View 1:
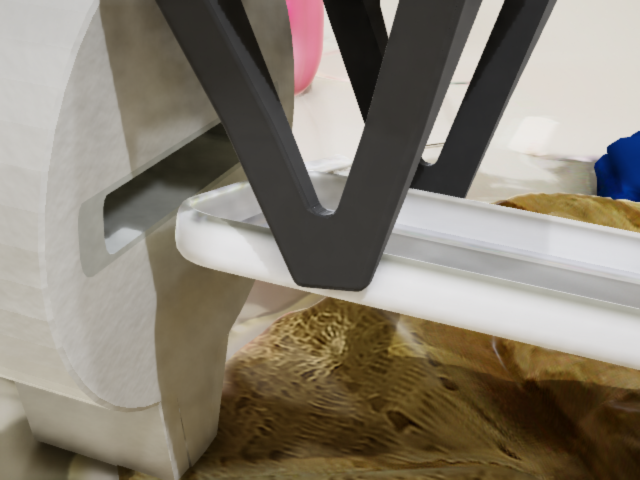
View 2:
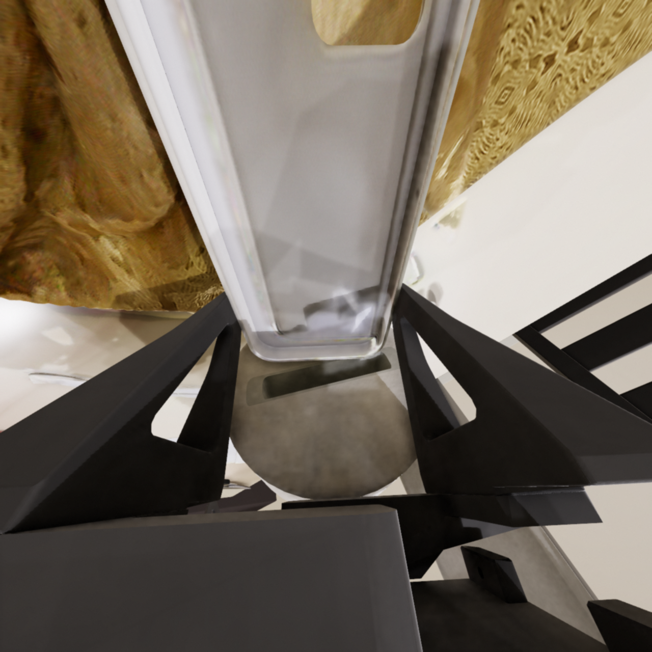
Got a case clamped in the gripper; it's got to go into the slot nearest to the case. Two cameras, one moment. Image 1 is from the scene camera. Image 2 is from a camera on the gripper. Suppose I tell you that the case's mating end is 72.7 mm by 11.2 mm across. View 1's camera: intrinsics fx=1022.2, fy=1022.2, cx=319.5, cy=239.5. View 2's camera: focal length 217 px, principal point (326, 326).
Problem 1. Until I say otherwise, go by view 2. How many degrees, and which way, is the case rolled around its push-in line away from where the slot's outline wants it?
13.0° clockwise.

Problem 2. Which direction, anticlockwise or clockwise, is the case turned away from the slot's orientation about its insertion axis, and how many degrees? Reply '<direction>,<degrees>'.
clockwise,13.0

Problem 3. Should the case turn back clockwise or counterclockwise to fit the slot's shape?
counterclockwise

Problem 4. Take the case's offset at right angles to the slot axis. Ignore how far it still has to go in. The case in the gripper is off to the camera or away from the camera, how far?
Away from the camera, 8.1 mm.

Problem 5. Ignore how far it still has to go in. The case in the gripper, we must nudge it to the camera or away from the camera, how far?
To the camera, 8.1 mm.

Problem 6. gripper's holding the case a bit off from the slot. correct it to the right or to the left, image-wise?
to the right

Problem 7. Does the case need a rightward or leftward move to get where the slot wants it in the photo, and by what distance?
Rightward, 5.4 mm

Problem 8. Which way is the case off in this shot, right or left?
It's off to the left.
